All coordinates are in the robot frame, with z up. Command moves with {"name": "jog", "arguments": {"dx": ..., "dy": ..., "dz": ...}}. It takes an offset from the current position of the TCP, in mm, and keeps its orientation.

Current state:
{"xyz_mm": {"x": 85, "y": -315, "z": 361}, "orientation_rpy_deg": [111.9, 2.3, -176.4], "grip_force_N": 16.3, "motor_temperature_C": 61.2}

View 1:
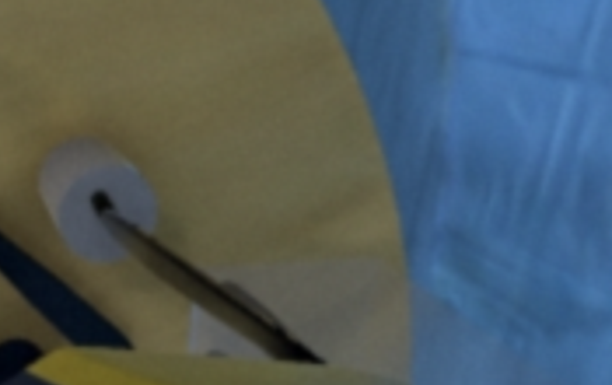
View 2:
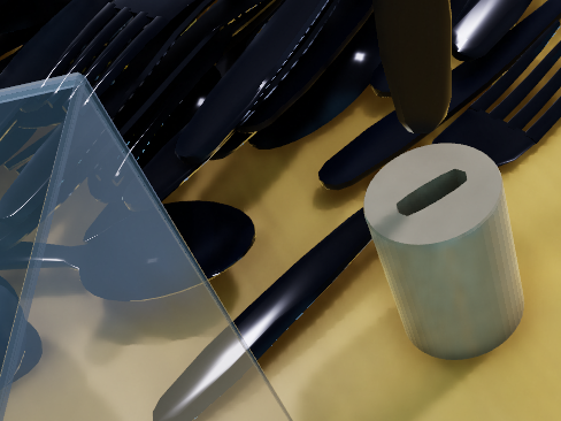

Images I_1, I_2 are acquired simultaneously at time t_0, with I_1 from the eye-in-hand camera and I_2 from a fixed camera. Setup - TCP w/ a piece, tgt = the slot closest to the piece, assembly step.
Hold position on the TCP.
{"name": "jog", "arguments": {"dx": 0, "dy": 0, "dz": 0}}
